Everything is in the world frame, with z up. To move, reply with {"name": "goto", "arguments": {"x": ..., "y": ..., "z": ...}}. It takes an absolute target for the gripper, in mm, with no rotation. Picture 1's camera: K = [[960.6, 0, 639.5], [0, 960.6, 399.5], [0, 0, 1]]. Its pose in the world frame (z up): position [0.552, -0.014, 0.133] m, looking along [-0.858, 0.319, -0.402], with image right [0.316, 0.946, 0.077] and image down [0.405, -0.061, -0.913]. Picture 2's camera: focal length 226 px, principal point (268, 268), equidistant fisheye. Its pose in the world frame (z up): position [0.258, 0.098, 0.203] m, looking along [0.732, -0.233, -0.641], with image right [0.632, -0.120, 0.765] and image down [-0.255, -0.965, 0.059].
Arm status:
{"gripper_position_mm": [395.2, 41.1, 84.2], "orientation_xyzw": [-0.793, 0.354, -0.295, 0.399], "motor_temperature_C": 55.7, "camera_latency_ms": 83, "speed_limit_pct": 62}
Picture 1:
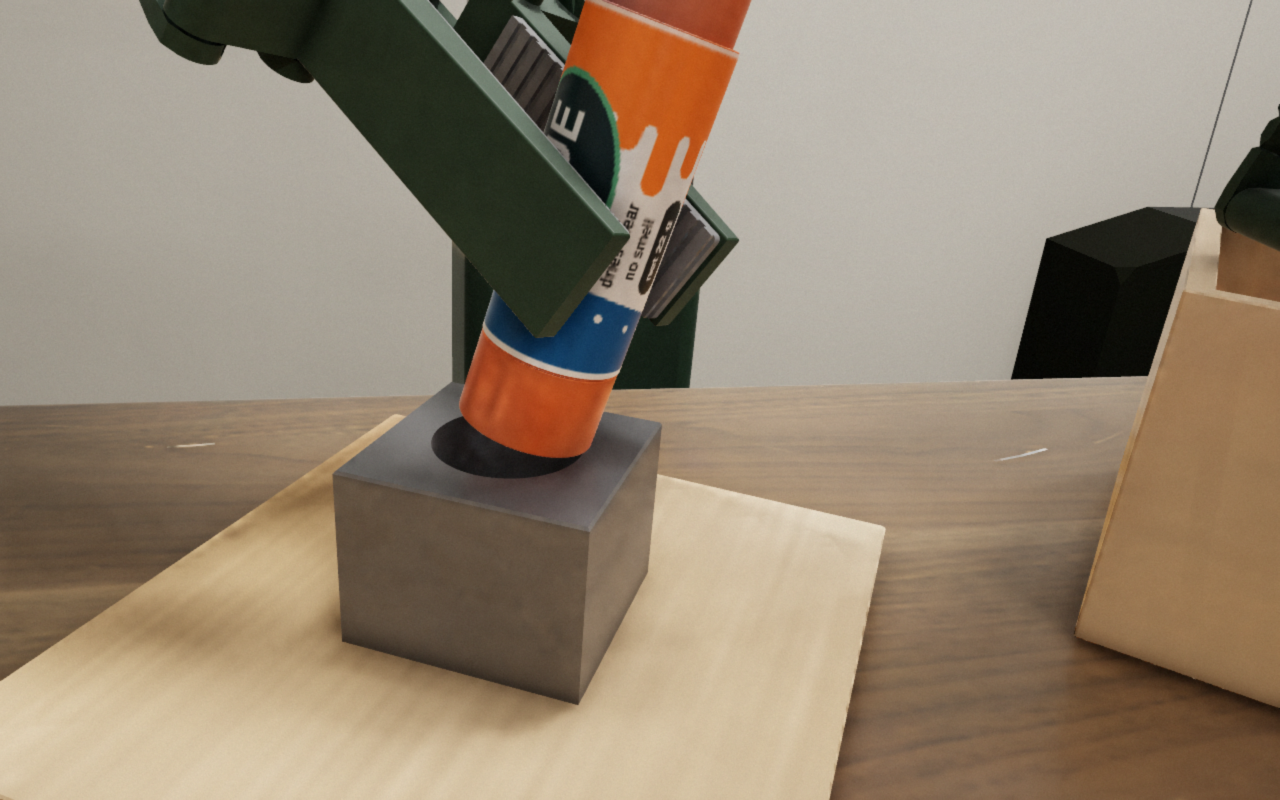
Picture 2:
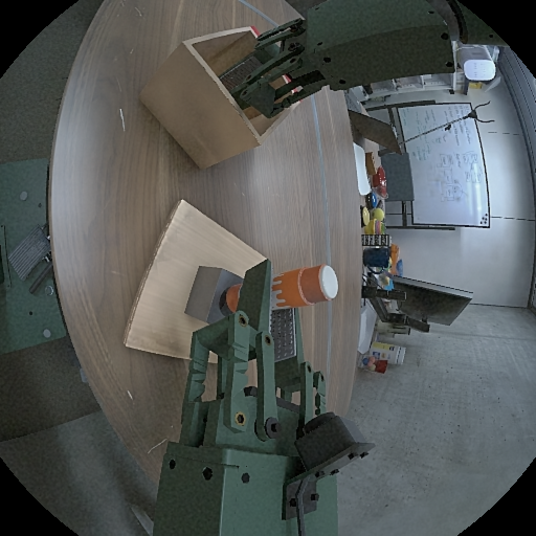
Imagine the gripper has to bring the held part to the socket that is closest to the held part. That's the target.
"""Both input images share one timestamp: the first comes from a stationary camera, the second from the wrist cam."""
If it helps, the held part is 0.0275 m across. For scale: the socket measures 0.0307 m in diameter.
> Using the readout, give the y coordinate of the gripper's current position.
41.1 mm
